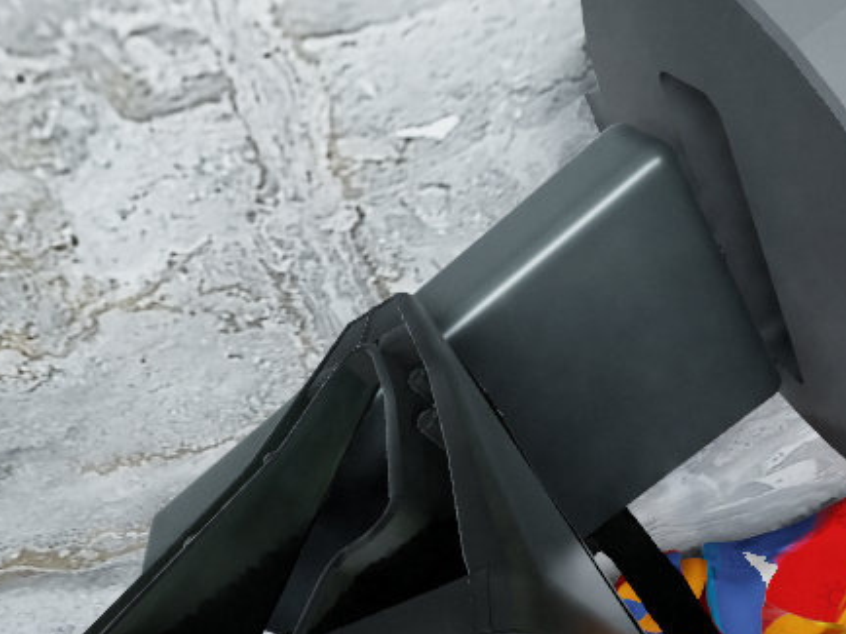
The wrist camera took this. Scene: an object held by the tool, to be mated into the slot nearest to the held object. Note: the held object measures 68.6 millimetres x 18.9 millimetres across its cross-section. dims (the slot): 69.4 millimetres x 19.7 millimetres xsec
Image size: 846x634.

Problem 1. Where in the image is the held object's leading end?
[717, 266]
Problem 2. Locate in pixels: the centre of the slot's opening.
[741, 251]
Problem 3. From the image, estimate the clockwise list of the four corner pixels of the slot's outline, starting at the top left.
[653, 65], [715, 98], [806, 390], [756, 339]
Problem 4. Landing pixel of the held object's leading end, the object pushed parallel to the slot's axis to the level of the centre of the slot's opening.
[734, 255]
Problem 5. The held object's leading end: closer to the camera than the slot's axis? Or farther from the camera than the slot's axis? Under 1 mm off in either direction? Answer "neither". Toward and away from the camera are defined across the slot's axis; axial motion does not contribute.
farther
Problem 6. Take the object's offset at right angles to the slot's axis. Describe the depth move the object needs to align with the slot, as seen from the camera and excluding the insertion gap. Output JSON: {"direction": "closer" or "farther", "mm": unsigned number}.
{"direction": "closer", "mm": 5.9}
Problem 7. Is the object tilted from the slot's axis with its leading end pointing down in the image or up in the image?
up
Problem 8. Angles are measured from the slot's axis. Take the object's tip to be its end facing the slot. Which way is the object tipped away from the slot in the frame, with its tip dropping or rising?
rising
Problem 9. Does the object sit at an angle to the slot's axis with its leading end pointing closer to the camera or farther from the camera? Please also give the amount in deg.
farther, 1°
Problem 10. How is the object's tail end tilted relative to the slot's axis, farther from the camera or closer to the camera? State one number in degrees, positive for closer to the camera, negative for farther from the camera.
1
